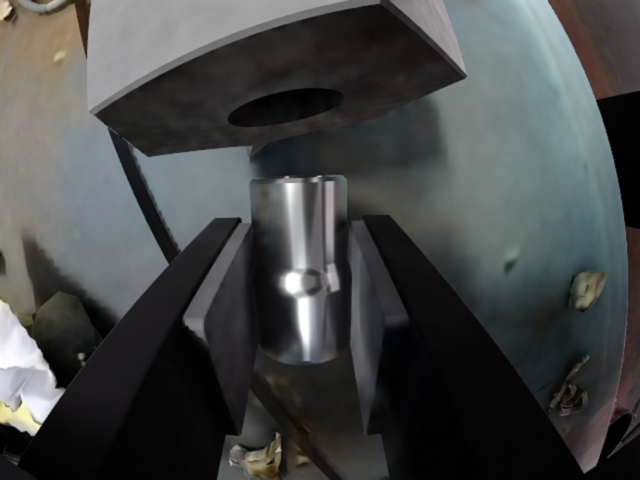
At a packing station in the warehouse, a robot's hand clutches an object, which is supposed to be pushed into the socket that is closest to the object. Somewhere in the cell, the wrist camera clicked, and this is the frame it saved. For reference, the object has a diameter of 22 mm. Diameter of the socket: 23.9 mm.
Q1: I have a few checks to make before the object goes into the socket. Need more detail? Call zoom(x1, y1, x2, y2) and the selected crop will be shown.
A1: zoom(110, 10, 490, 390)
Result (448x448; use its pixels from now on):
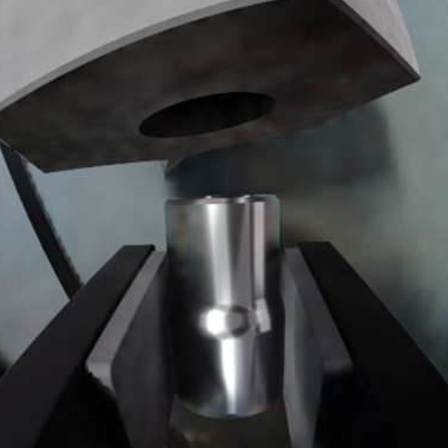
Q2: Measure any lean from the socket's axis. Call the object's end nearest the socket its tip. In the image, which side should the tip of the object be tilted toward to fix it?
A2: Left
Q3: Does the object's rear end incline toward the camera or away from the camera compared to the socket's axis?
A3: away
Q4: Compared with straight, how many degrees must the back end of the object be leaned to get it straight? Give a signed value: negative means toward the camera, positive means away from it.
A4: -4°
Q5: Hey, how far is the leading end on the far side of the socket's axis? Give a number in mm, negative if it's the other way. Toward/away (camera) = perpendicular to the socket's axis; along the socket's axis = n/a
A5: 1
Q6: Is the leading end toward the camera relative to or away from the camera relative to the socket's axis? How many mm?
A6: away, 1 mm
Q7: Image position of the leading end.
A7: x=221, y=196
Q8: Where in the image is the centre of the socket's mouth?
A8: x=207, y=117
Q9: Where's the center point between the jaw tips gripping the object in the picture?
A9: x=227, y=310
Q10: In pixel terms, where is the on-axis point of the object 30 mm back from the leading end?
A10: x=227, y=354
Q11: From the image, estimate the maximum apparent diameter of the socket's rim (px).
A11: 140 px
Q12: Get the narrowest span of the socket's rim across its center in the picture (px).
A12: 37 px
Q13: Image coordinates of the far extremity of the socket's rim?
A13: x=210, y=132
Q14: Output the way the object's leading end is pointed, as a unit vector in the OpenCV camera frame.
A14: [-0.02, -0.97, -0.24]
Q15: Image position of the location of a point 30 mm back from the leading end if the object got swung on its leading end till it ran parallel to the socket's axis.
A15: x=254, y=356
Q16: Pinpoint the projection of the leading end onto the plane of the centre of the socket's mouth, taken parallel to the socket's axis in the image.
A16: x=205, y=119
